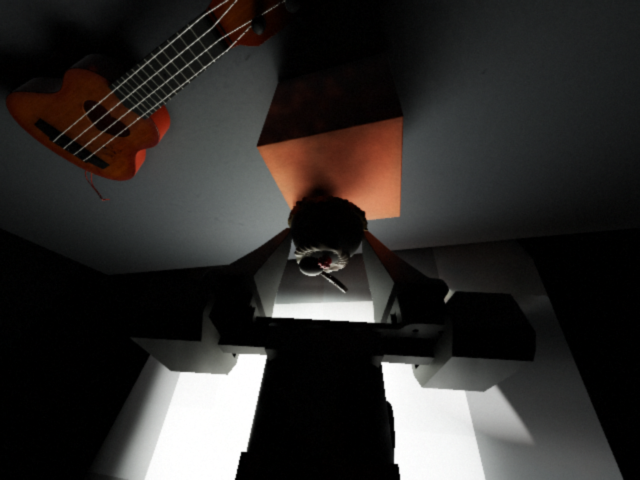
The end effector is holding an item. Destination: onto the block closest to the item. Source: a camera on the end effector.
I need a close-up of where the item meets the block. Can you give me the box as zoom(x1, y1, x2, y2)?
zoom(200, 10, 480, 290)
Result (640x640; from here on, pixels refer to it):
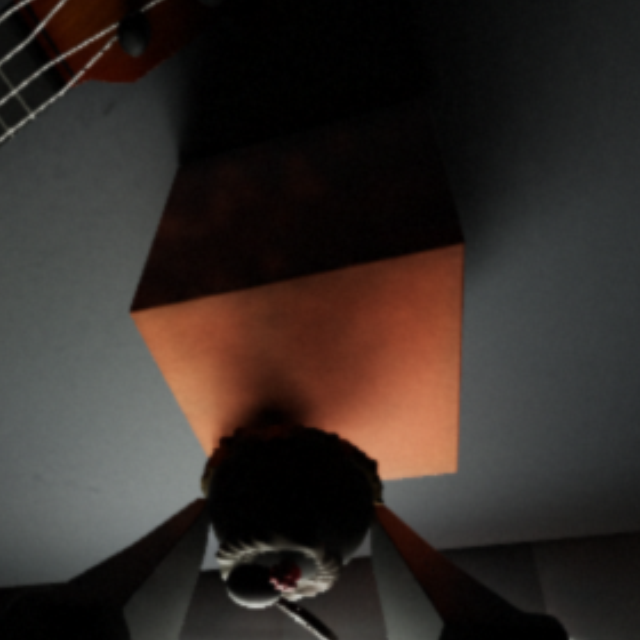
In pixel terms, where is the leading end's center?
[292, 485]
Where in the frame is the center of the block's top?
[315, 403]
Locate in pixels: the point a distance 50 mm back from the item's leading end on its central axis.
[283, 612]
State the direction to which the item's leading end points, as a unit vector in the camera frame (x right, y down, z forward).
[0.08, -0.83, 0.56]
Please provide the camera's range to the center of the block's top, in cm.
20.2 cm
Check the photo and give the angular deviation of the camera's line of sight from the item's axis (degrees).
52°
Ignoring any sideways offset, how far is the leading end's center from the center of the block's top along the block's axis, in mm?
26.9 mm
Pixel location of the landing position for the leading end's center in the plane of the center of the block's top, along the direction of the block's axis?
[295, 431]
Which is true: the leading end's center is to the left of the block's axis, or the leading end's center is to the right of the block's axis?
Left
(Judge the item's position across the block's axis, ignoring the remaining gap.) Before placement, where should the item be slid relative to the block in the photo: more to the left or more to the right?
It should be slid more to the right.
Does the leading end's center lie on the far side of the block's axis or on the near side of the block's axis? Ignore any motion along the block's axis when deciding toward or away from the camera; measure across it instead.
Far side
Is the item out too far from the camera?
Yes
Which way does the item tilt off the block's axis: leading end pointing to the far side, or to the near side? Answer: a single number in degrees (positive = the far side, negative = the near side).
0
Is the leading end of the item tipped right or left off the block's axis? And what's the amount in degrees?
Right, 1°
